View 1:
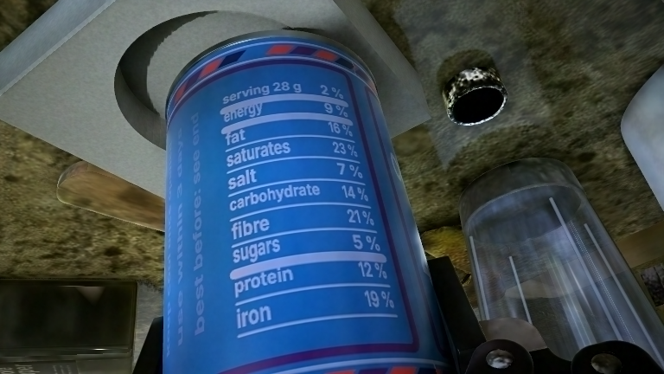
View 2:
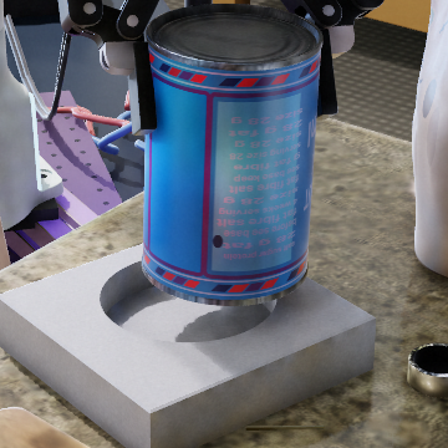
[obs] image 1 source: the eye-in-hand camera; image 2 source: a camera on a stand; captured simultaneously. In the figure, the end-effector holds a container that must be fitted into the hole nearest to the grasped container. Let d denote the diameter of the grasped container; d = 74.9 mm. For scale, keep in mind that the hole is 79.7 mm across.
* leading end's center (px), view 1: (275, 114)
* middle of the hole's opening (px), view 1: (228, 99)
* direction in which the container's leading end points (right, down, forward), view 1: [-0.16, -0.81, 0.56]
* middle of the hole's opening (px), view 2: (188, 295)
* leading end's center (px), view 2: (224, 265)
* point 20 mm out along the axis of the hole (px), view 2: (188, 256)
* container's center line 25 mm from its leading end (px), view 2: (226, 215)
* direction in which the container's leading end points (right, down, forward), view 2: [-0.03, 0.91, 0.41]
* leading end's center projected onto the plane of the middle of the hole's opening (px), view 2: (224, 290)
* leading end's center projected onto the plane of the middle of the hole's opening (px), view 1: (272, 88)
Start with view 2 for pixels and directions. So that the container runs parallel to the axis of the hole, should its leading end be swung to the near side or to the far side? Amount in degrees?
1° to the far side
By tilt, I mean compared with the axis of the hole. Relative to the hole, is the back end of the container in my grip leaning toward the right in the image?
Yes
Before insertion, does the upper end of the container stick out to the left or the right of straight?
right
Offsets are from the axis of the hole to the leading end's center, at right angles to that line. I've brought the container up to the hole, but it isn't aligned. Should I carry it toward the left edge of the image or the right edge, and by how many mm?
The left edge, 16.4 mm
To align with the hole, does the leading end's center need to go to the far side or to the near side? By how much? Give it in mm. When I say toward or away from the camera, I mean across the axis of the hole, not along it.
4.6 mm to the near side
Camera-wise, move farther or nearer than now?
Nearer
